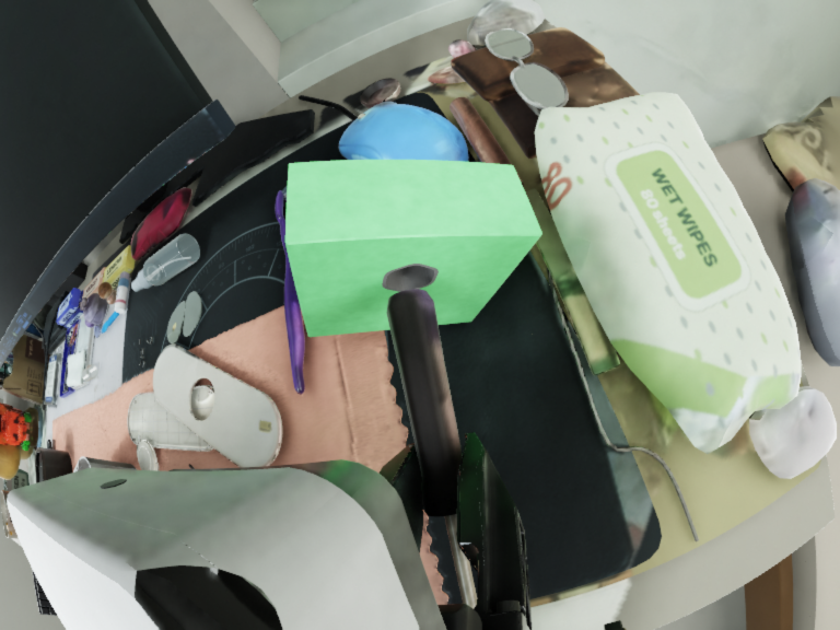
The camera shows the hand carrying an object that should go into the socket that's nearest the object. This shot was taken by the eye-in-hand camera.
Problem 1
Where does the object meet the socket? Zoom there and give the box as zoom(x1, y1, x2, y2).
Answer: zoom(300, 200, 570, 470)
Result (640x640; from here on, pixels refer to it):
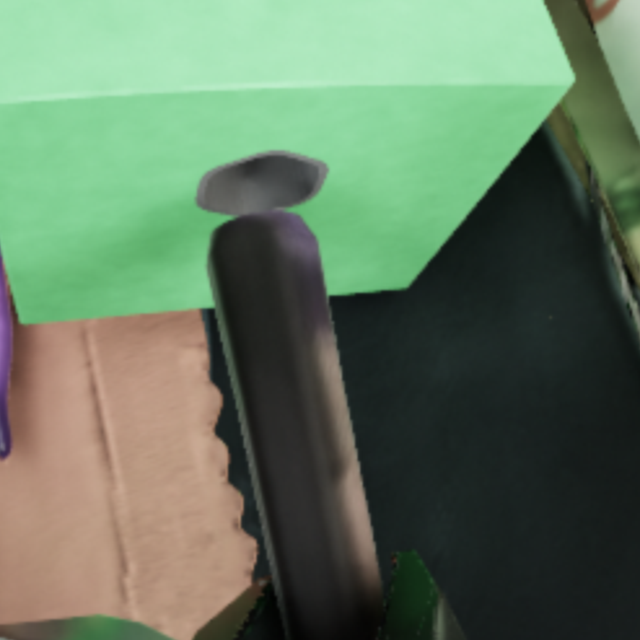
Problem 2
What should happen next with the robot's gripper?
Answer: Tilt the object's back end 4 degrees toward the camera, pivoting on its leading end. Shift the object 2.2 mm right. Then slide it straight in.
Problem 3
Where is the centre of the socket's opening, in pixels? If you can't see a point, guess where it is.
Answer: [261, 186]
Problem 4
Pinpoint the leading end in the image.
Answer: [255, 221]
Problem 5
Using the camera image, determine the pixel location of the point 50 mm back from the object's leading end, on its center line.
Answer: [314, 517]
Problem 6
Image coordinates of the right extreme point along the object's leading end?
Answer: [301, 212]
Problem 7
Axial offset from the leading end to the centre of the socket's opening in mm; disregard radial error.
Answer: 6.6 mm
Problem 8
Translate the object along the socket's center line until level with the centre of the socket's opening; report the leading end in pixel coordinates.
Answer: [249, 187]
